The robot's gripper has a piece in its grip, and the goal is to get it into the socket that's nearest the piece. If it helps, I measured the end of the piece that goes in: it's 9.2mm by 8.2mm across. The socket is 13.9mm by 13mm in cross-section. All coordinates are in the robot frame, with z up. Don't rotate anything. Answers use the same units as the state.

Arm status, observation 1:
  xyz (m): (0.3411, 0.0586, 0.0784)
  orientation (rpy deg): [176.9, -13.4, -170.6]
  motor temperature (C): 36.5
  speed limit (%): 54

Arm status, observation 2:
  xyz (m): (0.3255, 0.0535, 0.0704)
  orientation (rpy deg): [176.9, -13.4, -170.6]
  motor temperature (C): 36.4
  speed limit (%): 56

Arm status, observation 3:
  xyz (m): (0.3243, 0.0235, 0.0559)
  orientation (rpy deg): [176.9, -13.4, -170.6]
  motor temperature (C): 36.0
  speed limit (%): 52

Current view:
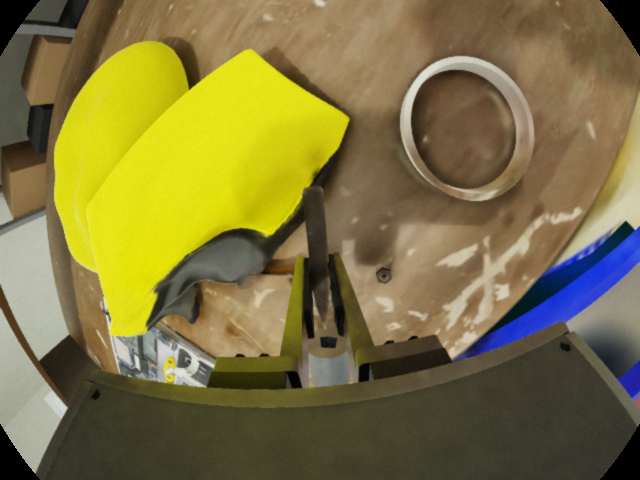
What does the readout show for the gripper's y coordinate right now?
0.0235
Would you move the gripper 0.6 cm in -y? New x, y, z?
(0.3243, 0.0175, 0.0559)
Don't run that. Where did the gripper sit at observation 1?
(0.3411, 0.0586, 0.0784)
